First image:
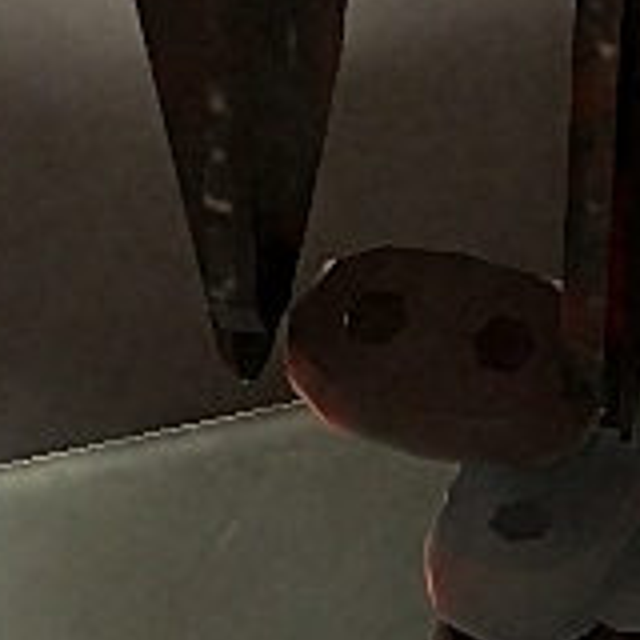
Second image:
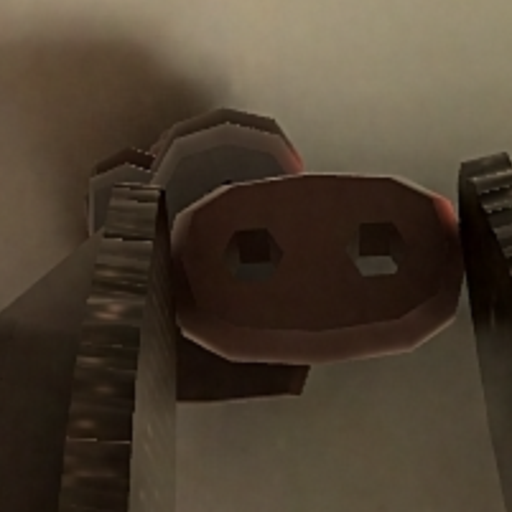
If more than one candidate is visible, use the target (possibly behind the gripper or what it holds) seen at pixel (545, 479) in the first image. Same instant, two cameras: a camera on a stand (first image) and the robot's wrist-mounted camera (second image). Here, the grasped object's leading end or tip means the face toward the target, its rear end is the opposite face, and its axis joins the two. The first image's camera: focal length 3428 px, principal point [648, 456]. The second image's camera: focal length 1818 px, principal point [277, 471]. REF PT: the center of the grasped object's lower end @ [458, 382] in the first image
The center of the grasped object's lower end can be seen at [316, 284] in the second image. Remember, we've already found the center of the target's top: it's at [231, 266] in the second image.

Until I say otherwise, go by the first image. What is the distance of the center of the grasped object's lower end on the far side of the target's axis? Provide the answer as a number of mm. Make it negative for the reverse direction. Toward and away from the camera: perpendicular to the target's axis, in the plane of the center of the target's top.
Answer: 3.6

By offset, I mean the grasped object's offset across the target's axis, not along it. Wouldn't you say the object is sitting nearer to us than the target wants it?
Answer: No

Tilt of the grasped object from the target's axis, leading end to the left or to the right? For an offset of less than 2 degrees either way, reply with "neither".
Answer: Right

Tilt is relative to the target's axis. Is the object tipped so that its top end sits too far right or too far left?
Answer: left

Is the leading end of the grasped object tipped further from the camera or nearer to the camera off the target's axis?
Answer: Further
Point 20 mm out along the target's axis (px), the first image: [535, 243]
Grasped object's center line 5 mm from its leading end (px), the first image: [445, 347]
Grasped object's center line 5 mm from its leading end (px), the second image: [315, 262]
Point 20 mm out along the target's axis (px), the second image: [225, 288]
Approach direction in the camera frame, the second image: [0.00, -0.19, 0.98]
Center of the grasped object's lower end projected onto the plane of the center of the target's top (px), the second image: [314, 278]
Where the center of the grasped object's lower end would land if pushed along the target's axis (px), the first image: [463, 449]

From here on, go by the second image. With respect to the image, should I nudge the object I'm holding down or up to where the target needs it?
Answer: up

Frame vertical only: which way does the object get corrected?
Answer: Toward the top
